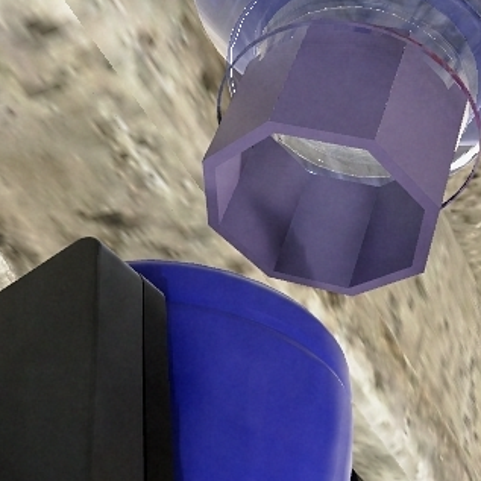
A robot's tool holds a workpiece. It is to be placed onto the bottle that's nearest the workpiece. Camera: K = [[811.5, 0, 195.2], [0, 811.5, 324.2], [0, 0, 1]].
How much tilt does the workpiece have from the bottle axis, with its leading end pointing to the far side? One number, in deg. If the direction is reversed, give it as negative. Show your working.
If it were straight, the workpiece would be seen about 62° from end-on
It's seen about 60° from end-on
Its back end leans 62 - 60 = 2° to the near side, so its leading end points to the far side
Final answer: +2
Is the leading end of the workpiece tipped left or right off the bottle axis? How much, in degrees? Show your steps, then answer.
Leading end at [182, 356]
10 mm back along its center line: [165, 453]
If it were straight, that would be at [143, 448]
The difference has a component of 22.3 px right
At about 11.39 px/mm, that's 22.3 / 11.39 = 2.0 mm
Its back end leans asin(2.0 / 10) = 12° that way, so its leading end points left
Final answer: Left, 12°
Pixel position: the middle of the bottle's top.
[314, 217]
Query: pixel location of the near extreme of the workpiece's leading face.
[209, 258]
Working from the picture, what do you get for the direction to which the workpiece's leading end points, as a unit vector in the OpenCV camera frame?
[0.14, -0.83, 0.54]
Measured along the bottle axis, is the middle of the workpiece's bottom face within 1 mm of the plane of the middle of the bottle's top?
No
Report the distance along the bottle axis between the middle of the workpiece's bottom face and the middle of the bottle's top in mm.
21.2 mm
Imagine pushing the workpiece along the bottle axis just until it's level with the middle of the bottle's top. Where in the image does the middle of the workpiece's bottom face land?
[249, 194]
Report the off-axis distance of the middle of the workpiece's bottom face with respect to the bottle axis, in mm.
7.3 mm
